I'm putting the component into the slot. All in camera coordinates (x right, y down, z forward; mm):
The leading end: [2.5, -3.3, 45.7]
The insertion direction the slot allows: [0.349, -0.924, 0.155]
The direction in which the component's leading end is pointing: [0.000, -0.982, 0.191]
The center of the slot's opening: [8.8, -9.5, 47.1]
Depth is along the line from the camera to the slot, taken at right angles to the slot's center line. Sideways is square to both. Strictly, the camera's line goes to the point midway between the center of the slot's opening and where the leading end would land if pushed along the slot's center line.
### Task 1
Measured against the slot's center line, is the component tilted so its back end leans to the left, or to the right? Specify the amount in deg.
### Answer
right, 20°

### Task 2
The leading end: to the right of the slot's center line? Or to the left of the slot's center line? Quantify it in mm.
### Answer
left, 4 mm

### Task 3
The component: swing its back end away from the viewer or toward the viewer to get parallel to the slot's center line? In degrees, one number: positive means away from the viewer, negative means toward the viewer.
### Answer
1
